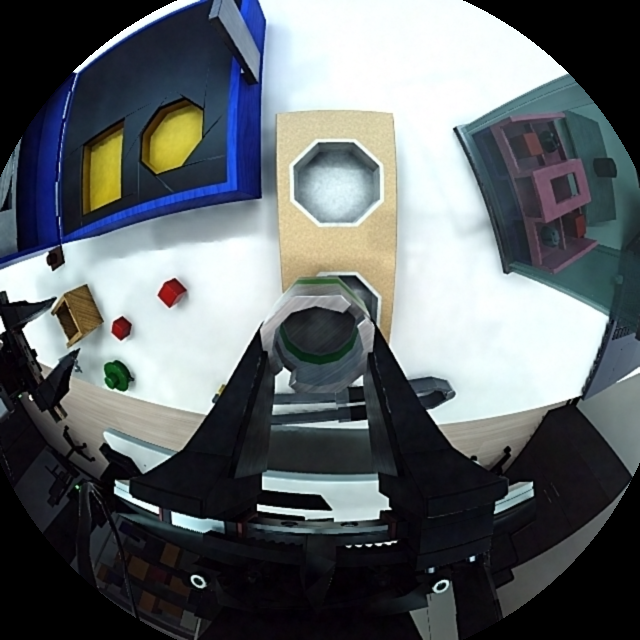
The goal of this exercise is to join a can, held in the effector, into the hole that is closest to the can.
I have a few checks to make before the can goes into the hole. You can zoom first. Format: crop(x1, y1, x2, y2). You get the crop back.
crop(200, 210, 400, 410)
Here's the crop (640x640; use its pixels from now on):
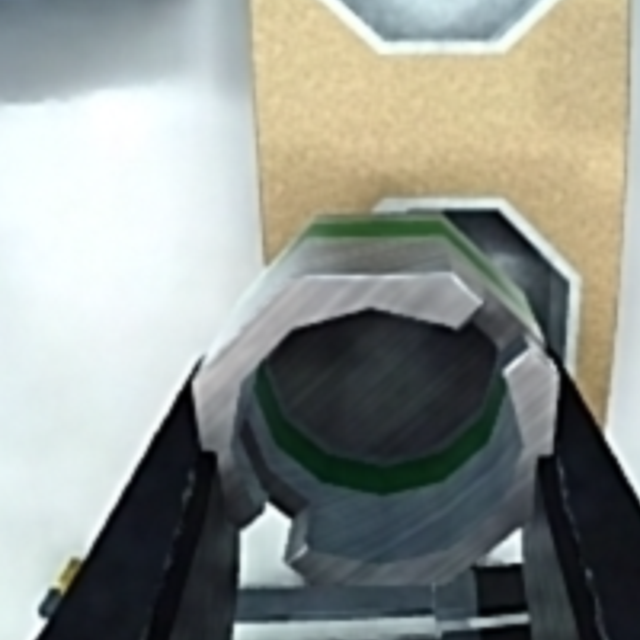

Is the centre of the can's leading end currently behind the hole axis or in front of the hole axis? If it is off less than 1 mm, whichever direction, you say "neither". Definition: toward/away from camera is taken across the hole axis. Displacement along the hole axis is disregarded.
In front

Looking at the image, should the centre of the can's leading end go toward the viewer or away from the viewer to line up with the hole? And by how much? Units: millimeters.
Away, 4.6 mm

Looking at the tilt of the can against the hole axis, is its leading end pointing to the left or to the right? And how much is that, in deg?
0 degrees

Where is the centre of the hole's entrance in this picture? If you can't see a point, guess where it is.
(443, 332)

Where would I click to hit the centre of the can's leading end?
(382, 348)

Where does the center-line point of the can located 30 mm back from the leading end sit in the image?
(375, 448)

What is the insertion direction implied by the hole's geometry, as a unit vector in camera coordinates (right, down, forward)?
[0.03, -0.39, 0.92]

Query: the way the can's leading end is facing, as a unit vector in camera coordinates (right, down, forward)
[0.02, -0.39, 0.92]

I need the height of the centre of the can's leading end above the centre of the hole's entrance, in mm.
18.0 mm

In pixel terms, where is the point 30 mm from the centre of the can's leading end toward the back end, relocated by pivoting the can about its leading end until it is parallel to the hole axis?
(373, 447)

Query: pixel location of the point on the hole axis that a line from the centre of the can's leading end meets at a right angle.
(448, 375)
